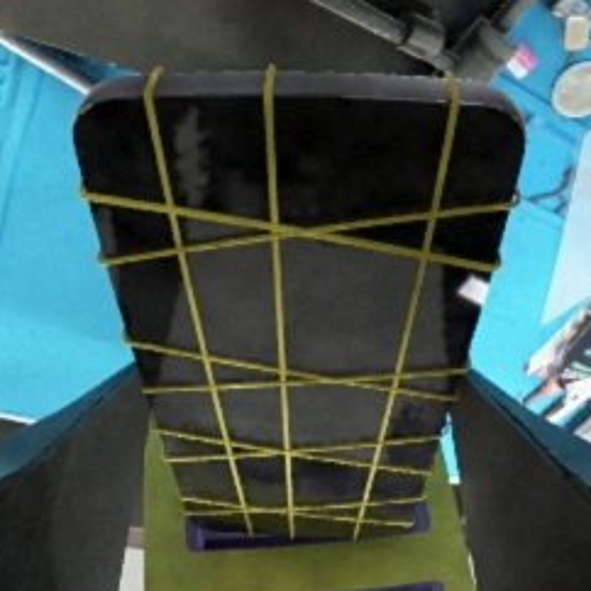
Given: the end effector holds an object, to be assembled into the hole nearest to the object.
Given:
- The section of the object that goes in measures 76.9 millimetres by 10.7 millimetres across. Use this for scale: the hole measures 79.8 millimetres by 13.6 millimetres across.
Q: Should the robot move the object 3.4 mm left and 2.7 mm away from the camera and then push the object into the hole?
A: No. That move goes the wrong way. Swing the object's tail end 5° right and 2° toward the camera, pivoting on its leading end. Roll it 9° counterclockwise, as seen from its tail end. Move the object 3.4 mm right and 2.7 mm away from the camera. Then push it straight in.
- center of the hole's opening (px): [310, 525]
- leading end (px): [299, 527]
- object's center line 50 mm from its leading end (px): [299, 458]
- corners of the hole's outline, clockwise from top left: [197, 514], [413, 497], [420, 531], [198, 549]
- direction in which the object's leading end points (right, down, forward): [0.01, 0.68, 0.73]
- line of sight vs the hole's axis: 21°
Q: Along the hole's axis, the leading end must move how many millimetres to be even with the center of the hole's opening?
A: Unclear from this far: about 0 to 22 mm. A closer look would settle it.
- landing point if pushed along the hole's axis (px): [299, 529]
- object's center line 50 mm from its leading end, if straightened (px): [313, 467]
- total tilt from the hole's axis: 5°
